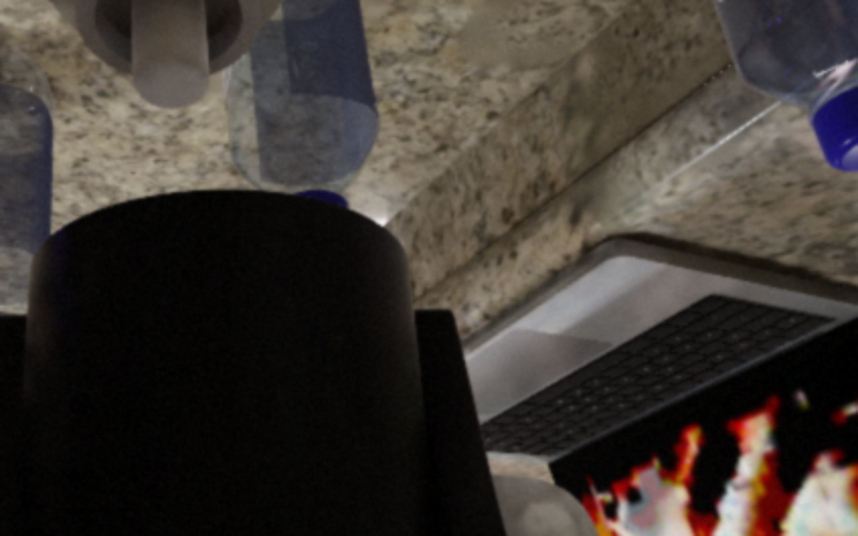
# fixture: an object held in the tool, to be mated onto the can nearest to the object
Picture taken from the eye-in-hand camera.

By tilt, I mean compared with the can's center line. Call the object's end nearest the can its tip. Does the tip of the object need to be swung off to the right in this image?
No.
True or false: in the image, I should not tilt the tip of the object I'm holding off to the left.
False
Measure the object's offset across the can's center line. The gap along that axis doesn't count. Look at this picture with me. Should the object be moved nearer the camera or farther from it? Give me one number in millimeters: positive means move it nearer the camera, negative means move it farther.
-3 mm
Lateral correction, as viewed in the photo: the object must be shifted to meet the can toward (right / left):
Left
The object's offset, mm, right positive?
6 mm
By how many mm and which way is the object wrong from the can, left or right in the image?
6 mm right
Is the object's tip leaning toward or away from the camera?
It's leaning toward the camera.
